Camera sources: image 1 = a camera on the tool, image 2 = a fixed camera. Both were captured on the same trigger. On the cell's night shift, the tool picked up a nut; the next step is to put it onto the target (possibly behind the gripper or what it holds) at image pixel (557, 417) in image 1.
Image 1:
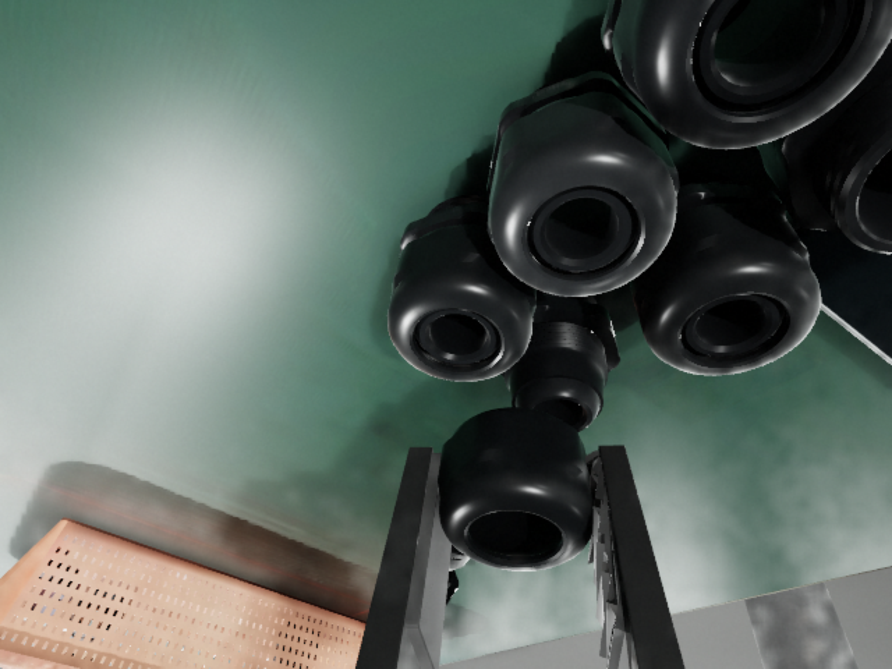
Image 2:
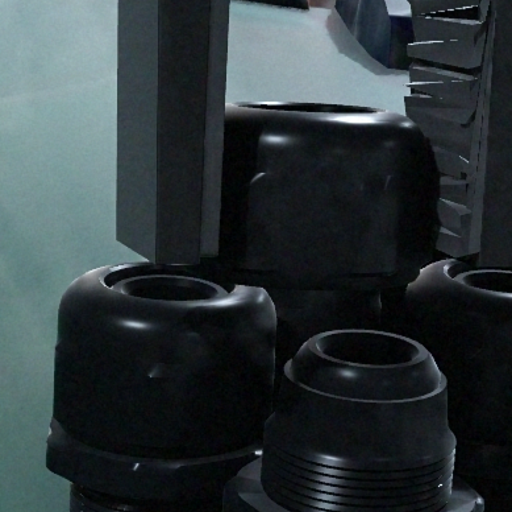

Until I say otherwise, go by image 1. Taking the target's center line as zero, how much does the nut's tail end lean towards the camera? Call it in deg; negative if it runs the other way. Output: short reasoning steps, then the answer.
If it were straight, the nut would be seen about 58° from end-on
It's seen about 50° from end-on
Its tail end leans 58 - 50 = 8° nearer to the camera, so its leading end points further from the camera
=> 8
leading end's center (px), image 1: (515, 453)
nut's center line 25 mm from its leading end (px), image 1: (514, 534)
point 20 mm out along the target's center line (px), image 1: (561, 477)
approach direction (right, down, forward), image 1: [0.11, -0.70, 0.71]
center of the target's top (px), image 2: (367, 347)
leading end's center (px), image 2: (302, 272)
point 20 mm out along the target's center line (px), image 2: (377, 231)
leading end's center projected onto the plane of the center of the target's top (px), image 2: (296, 349)
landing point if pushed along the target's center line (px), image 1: (516, 416)
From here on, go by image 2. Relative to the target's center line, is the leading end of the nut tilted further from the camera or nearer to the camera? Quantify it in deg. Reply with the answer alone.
nearer, 7°
